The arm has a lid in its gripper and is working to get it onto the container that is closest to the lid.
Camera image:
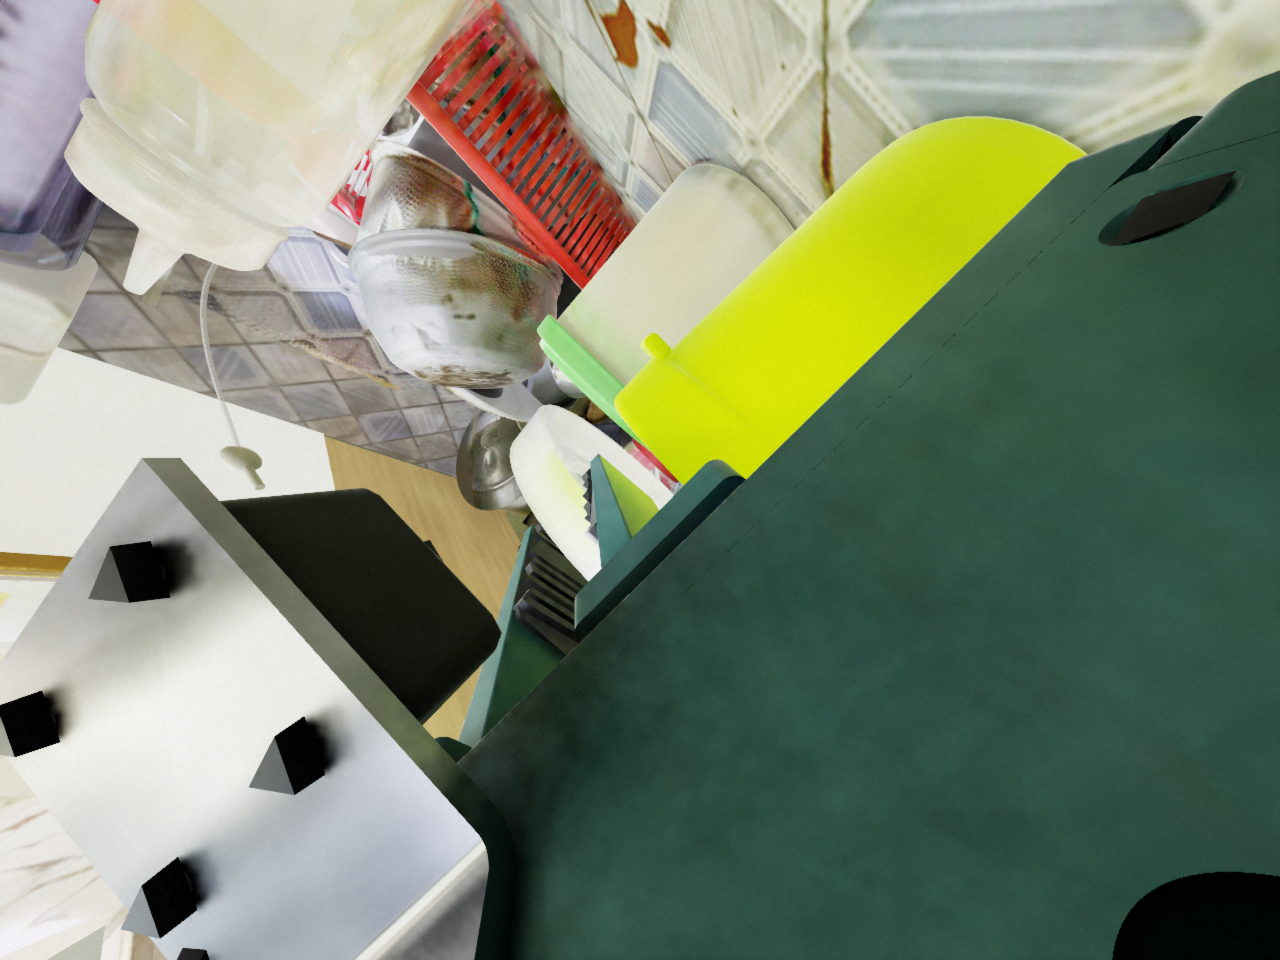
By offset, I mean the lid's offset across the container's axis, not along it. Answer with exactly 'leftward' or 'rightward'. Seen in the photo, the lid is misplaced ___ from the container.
leftward
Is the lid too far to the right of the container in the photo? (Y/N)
N
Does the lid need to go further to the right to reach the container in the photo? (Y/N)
Y
